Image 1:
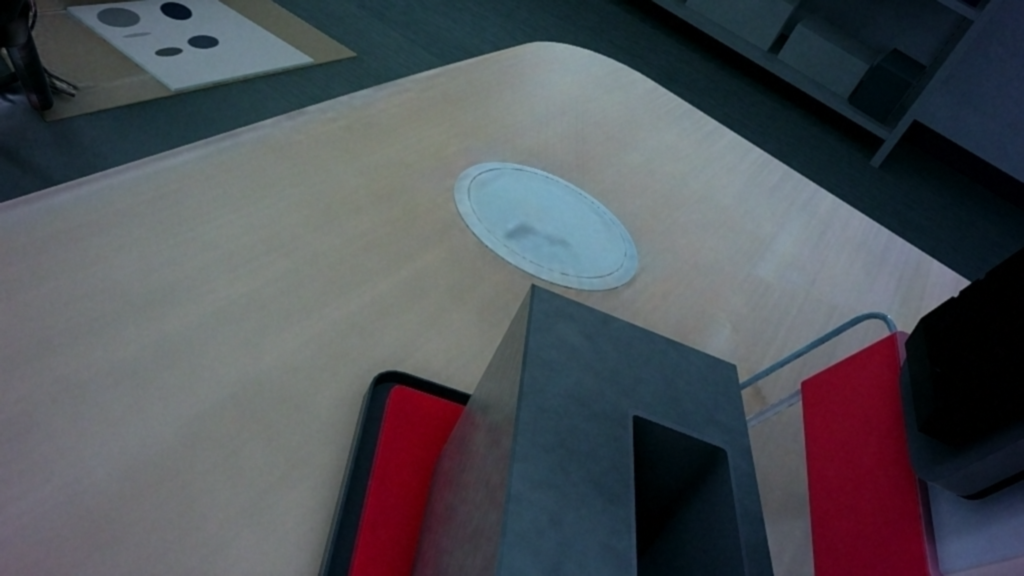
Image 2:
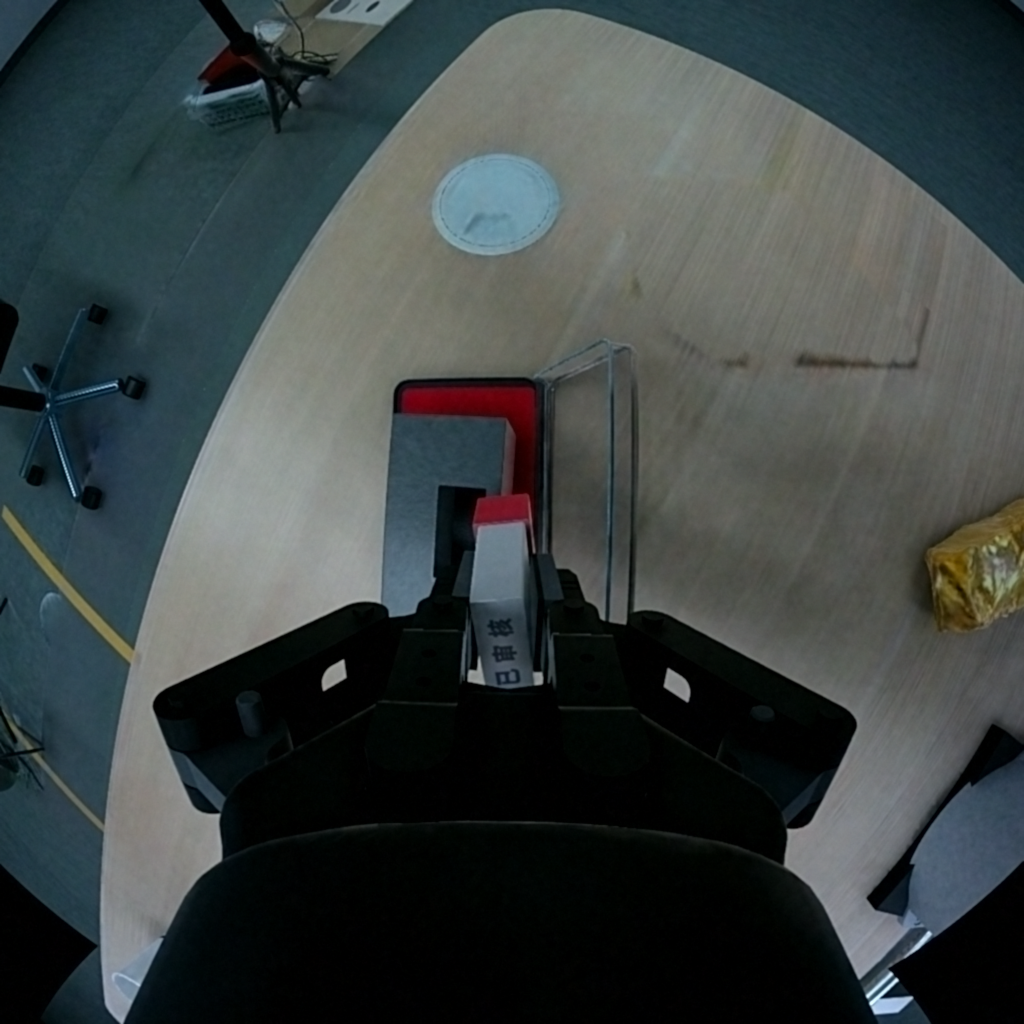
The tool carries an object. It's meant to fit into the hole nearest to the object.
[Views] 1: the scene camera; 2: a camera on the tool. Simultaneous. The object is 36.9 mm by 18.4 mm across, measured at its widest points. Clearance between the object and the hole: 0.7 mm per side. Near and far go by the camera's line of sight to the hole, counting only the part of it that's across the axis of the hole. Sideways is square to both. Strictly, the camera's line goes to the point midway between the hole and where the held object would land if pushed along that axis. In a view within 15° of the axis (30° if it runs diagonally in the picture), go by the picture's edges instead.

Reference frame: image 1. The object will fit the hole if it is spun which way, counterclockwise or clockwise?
clockwise
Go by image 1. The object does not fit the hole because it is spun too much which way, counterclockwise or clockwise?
counterclockwise
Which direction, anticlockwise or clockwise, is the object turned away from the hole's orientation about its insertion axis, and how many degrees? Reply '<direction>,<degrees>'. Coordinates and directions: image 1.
anticlockwise,9
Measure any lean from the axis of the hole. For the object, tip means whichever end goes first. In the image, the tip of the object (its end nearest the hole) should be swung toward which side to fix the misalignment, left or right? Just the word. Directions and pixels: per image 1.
right
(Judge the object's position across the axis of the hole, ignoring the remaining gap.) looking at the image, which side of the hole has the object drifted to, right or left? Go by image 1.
right
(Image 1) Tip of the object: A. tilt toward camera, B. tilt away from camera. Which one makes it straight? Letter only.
A
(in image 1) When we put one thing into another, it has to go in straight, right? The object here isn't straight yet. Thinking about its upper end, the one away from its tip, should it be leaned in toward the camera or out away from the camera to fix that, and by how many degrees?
Out away from the camera, 16 degrees.
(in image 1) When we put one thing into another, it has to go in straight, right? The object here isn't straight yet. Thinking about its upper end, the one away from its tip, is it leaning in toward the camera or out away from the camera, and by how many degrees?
In toward the camera, 16 degrees.
